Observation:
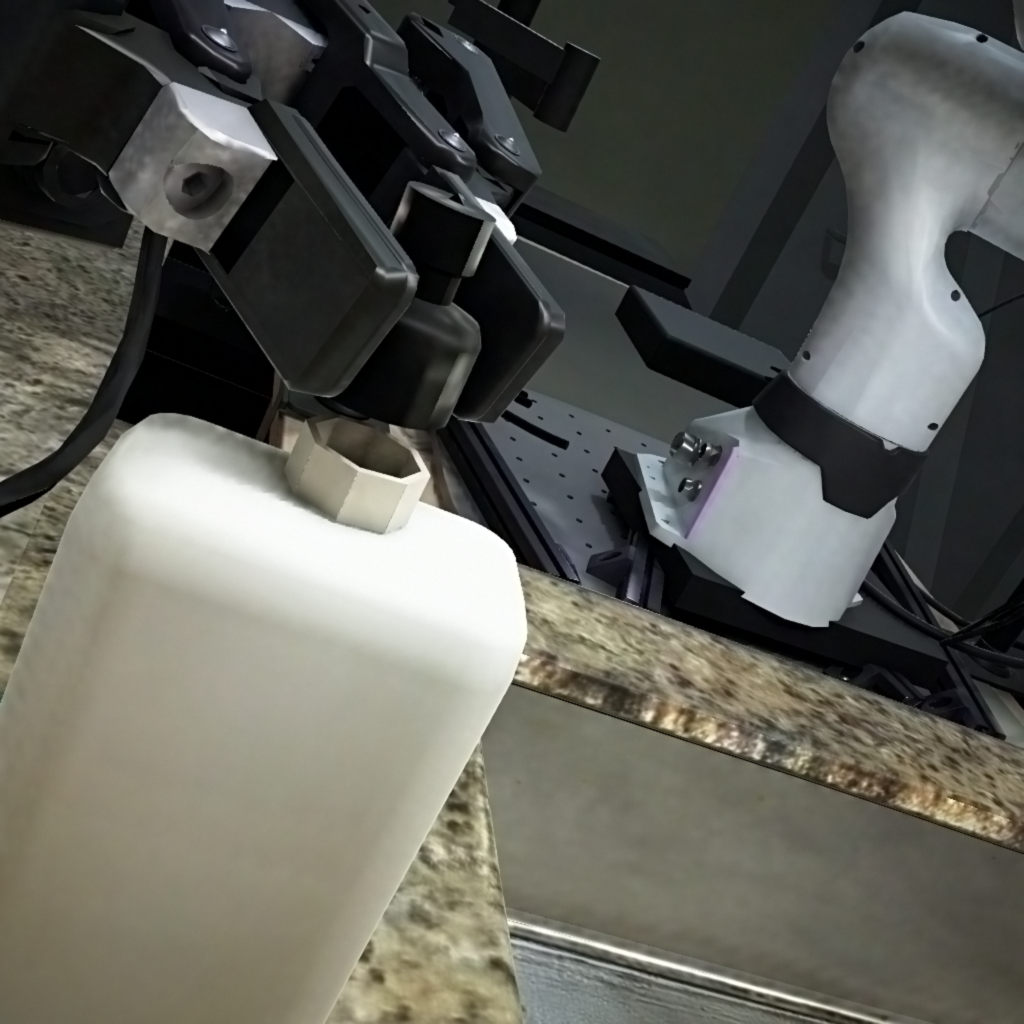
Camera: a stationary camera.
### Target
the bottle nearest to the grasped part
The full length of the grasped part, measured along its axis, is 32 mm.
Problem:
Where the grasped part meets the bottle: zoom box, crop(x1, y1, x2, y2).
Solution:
crop(160, 170, 580, 590)
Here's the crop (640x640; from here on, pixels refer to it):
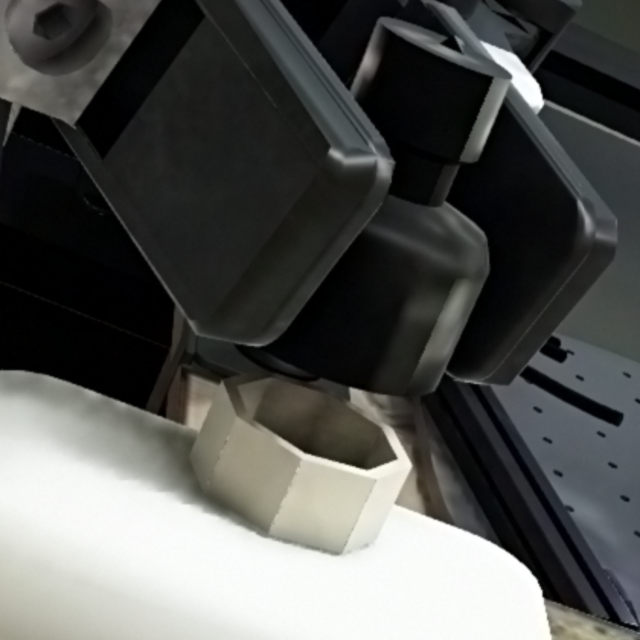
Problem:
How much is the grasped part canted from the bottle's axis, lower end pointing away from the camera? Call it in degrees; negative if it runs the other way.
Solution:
-1
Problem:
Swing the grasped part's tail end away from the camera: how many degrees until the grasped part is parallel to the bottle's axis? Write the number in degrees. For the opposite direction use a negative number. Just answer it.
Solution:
-1
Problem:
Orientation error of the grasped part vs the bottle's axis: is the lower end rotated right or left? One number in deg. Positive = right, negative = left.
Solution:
1
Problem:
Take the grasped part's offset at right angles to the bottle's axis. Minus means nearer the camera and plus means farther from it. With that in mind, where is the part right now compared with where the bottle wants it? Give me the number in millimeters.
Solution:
+1.3 mm
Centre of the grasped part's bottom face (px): (323, 343)
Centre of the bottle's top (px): (317, 422)
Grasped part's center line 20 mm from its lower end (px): (404, 152)
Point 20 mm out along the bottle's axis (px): (401, 239)
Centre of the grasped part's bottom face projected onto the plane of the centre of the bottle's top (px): (295, 407)
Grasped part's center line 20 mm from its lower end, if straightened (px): (408, 155)
